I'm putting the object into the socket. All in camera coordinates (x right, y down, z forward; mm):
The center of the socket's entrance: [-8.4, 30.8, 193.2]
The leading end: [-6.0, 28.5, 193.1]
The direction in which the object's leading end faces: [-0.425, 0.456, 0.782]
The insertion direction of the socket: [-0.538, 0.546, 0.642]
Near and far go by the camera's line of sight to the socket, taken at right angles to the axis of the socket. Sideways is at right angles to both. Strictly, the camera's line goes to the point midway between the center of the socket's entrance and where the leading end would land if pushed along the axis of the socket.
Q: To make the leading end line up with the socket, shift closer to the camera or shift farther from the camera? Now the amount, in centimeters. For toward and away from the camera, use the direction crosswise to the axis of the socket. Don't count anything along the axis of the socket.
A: closer, 0.20 cm
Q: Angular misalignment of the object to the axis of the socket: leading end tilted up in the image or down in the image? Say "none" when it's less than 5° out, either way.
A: none
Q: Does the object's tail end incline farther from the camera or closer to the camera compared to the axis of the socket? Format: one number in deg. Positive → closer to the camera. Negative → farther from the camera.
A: 11
